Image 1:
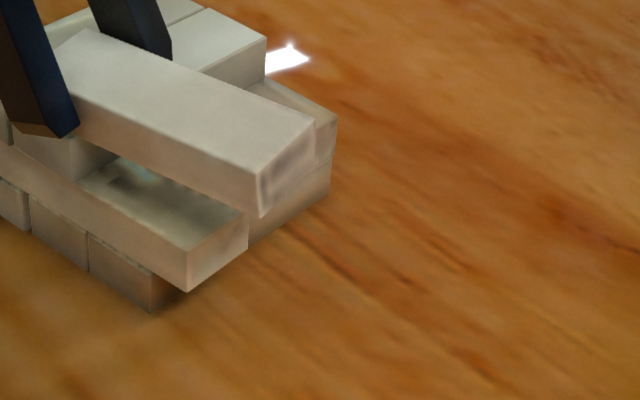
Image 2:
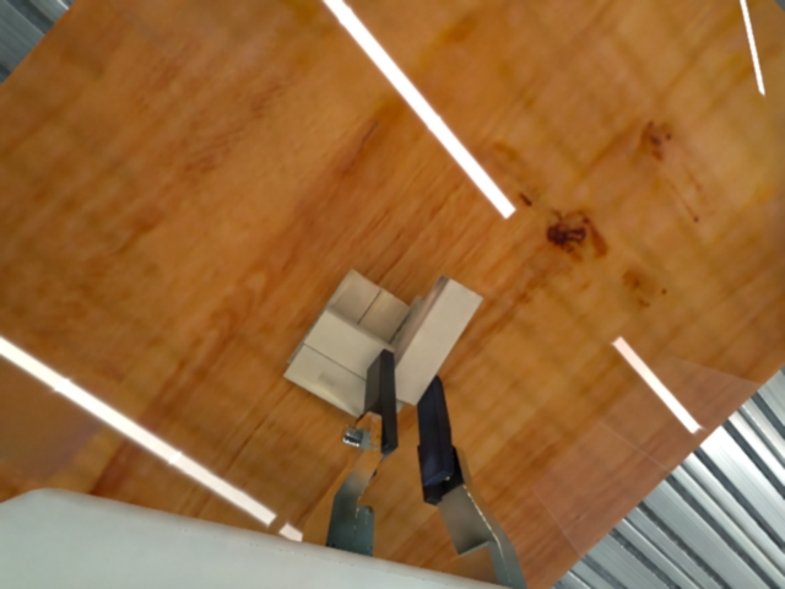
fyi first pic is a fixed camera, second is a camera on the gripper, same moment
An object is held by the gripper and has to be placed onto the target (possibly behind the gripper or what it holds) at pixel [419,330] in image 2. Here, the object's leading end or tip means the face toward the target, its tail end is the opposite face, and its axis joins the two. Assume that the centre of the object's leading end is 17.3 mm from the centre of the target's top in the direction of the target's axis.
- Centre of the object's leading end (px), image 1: (171, 140)
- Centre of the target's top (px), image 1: (163, 195)
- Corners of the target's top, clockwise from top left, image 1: (75, 184), (142, 144), (252, 206), (187, 252)
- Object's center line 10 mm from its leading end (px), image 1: (166, 108)
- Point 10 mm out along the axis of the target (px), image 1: (163, 164)
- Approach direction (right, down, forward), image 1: [-0.07, 0.78, 0.62]
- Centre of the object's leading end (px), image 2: (424, 335)
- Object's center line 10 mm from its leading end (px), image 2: (429, 342)
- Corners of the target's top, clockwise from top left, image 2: (420, 296), (450, 315), (418, 362), (389, 345)
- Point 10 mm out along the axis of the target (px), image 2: (423, 334)
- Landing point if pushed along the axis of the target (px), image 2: (418, 327)
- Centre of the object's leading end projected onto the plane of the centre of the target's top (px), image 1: (171, 193)
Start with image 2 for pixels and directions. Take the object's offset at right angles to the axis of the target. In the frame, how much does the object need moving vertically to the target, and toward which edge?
1.9 mm, toward the bottom edge
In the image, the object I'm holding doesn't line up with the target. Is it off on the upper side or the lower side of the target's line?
upper
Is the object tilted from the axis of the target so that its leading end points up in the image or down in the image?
Up
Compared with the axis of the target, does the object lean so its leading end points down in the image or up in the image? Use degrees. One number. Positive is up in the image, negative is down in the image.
6
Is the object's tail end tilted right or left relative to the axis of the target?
Right
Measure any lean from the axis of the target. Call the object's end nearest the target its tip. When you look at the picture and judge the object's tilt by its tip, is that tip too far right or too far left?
The tip is too far left.
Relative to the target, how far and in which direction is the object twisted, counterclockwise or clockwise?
It's twisted 3° counterclockwise.
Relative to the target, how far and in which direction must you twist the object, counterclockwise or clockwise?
Twist it 3° clockwise.
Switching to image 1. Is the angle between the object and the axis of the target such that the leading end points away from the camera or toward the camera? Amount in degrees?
Away, 3 deg
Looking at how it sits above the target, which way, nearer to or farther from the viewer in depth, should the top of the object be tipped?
Away from the viewer
